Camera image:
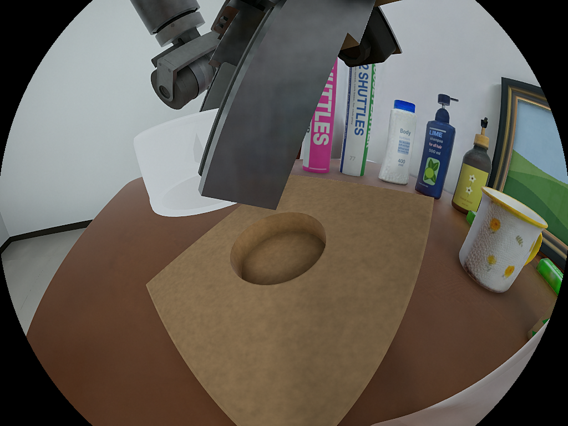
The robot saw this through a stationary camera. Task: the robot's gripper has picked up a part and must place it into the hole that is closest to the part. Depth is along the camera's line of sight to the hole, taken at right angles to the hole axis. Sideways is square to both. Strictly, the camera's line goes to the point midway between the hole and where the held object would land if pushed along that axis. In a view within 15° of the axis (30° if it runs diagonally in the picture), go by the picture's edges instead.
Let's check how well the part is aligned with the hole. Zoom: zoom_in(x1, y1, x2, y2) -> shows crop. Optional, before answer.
zoom_in(130, 50, 430, 350)
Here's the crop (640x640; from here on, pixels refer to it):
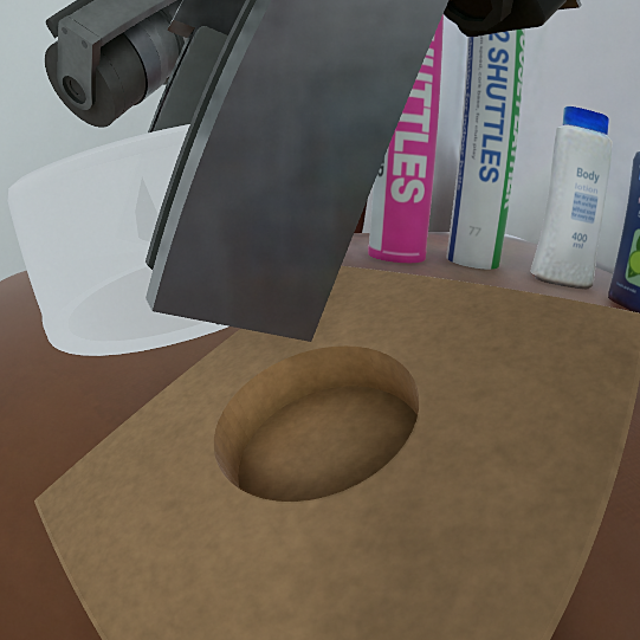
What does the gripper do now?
Tilt the part's back end 10.3° left and 2.3° towards the camera, pivoting on its leading end. Shift the part 11.2 mm right and 2.2 mm away from the camera. Then guide it straight in.
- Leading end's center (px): (178, 283)
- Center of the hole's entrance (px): (311, 411)
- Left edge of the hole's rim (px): (215, 456)
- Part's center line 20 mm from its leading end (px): (148, 145)
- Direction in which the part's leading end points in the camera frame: [0.11, 0.87, 0.48]
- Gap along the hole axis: 34.1 mm
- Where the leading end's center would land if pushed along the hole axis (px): (261, 443)
